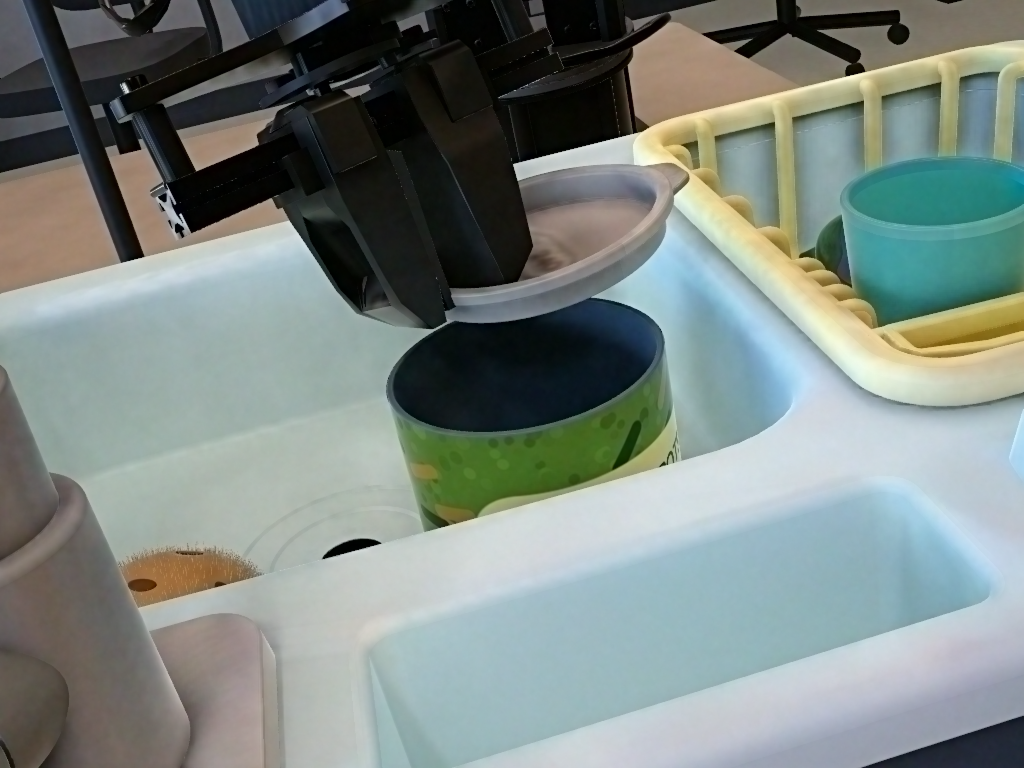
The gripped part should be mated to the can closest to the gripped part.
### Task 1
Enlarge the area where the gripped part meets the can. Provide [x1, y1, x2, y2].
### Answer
[160, 40, 750, 630]
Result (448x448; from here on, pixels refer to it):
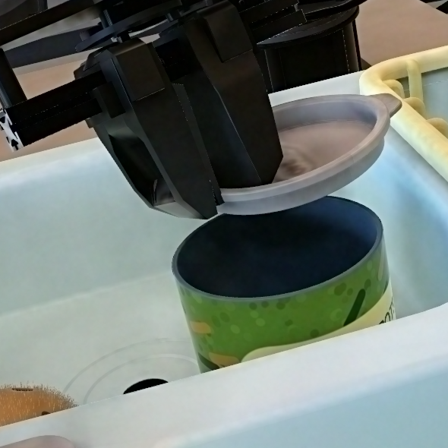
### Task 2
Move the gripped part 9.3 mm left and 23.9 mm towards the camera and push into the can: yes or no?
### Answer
No. Swing the gripped part's top 6.8 degrees right, pivoting on its lower end. Then make that move, and slide it straight in.
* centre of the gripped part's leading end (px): (292, 166)
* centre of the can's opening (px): (276, 242)
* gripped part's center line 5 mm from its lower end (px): (287, 152)
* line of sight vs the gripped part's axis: 66.7 degrees
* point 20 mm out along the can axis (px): (263, 181)
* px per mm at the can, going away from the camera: 1.6
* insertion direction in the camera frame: [0.18, 0.86, 0.48]
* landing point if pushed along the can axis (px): (299, 202)
